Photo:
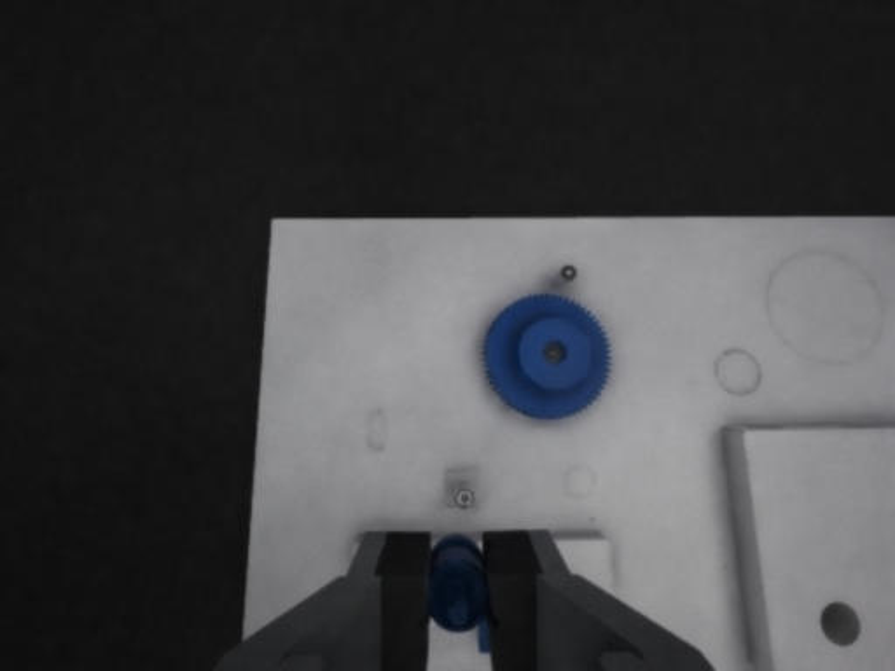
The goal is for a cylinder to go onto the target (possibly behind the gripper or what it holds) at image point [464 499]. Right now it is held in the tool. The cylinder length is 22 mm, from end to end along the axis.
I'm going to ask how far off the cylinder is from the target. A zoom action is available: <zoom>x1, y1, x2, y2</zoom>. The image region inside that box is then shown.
<zoom>290, 401, 560, 671</zoom>
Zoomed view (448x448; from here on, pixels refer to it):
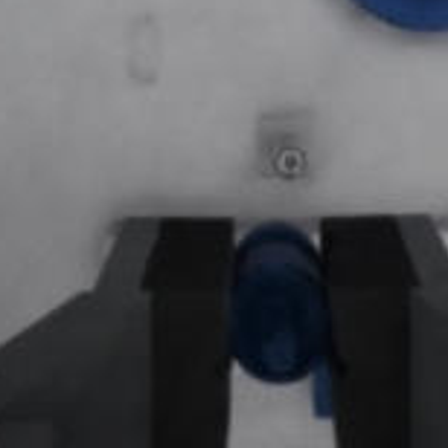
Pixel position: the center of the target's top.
[290, 164]
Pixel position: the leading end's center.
[276, 274]
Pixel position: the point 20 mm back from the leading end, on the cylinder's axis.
[278, 343]
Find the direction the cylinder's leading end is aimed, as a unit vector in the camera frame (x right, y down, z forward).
[0.01, 0.24, 0.97]
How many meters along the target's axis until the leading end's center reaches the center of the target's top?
0.069 m
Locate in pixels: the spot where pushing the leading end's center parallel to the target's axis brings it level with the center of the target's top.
[267, 145]
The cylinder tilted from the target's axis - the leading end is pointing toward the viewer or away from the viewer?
away
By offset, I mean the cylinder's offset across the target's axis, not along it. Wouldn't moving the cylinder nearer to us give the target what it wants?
No
